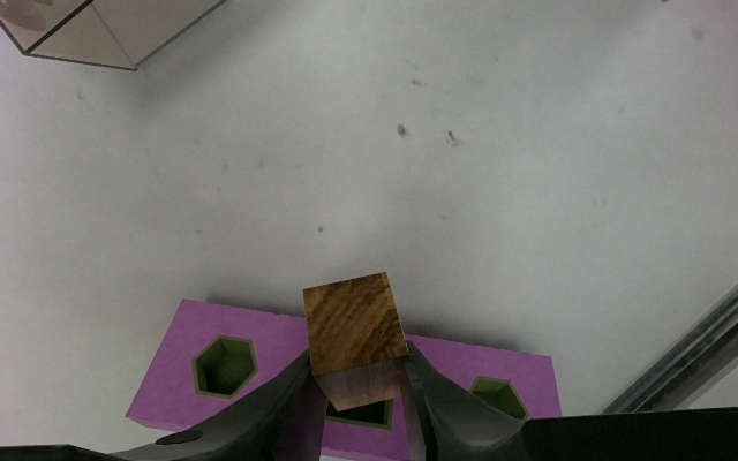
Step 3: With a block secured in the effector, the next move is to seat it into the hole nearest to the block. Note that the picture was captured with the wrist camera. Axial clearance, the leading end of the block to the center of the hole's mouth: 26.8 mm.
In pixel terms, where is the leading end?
[364, 369]
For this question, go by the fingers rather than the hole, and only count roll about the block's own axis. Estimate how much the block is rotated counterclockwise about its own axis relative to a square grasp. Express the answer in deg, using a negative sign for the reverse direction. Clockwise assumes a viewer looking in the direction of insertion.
+10
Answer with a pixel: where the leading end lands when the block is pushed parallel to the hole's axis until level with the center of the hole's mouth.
[359, 386]
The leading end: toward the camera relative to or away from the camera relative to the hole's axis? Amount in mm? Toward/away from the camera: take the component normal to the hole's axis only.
Away, 0.3 mm
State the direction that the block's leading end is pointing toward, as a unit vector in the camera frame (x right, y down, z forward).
[0.05, 0.57, 0.82]
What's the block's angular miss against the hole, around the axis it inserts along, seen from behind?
19 degrees counterclockwise
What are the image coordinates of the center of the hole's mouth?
[360, 386]
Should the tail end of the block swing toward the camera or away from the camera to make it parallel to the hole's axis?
Away
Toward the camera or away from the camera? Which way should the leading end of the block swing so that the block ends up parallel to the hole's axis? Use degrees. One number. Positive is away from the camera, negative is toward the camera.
-5
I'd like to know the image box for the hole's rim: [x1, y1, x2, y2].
[324, 352, 392, 425]
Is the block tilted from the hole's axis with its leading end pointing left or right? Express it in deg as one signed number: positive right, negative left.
+7
